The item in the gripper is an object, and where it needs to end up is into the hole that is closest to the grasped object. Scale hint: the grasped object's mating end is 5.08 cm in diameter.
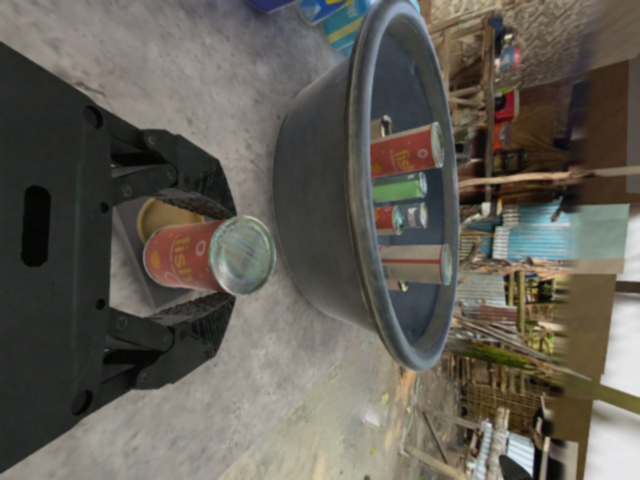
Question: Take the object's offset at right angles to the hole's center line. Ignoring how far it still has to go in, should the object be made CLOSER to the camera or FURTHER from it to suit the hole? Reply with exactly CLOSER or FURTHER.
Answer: FURTHER
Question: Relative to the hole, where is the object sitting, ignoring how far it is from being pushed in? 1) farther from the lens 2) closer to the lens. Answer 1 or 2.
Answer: 2
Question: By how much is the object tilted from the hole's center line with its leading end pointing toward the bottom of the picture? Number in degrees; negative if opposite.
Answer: 0
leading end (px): (177, 255)
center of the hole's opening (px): (174, 226)
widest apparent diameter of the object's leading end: 63 px
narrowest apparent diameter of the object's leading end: 61 px
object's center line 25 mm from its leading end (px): (193, 255)
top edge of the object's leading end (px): (174, 224)
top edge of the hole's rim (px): (172, 195)
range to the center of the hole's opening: 26.3 cm
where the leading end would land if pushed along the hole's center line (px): (171, 255)
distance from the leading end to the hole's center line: 25 mm
